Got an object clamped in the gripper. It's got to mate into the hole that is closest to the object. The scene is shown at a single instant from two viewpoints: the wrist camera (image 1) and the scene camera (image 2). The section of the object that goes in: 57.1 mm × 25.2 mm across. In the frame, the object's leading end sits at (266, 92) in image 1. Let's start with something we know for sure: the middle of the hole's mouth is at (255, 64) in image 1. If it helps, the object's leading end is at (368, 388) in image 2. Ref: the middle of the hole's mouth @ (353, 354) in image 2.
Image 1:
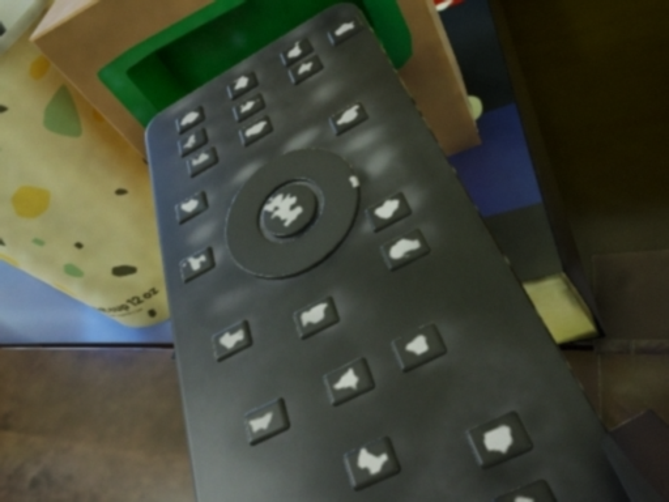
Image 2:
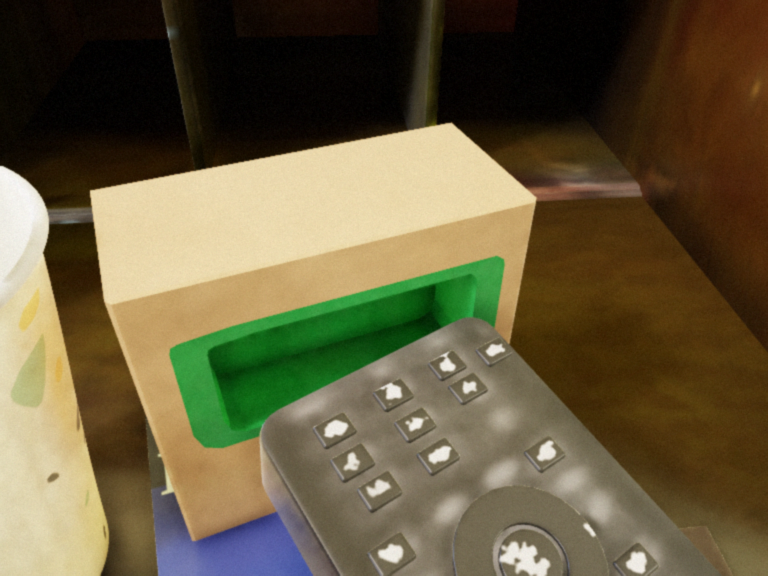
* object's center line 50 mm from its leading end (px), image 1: (321, 249)
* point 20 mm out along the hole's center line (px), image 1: (248, 111)
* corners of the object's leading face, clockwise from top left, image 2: (258, 416), (471, 310), (450, 367), (261, 469)
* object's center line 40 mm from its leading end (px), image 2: (483, 545)
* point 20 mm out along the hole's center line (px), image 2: (388, 420)
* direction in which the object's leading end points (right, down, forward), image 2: [-0.56, -0.67, 0.49]
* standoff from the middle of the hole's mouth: 7.0 mm
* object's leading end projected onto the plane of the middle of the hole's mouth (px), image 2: (357, 367)
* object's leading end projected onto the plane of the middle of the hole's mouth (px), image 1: (268, 77)
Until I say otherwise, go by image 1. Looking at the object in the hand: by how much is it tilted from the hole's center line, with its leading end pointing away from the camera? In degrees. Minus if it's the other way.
-1
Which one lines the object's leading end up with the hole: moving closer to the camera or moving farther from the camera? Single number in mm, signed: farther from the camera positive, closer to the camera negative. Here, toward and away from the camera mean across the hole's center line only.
-2.9
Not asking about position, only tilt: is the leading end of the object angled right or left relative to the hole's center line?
left
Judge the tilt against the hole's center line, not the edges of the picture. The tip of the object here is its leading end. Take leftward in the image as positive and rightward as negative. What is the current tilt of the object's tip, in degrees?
16°
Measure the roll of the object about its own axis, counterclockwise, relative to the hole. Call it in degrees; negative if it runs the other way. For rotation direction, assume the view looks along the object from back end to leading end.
-1
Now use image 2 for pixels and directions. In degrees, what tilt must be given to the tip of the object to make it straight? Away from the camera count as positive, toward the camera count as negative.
+14°
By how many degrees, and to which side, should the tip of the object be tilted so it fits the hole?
8° to the right
